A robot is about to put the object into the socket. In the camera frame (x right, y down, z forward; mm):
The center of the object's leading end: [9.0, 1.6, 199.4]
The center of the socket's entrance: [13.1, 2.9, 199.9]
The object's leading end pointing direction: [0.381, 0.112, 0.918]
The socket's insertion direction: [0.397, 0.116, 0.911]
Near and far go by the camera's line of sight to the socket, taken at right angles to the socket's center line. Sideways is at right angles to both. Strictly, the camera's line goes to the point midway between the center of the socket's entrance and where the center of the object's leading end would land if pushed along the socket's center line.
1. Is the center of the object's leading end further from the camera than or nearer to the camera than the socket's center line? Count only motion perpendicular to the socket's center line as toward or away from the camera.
Further
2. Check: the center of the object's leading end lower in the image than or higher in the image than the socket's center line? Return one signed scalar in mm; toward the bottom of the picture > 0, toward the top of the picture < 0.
0.0
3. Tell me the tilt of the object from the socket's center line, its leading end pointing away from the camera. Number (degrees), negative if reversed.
1.0
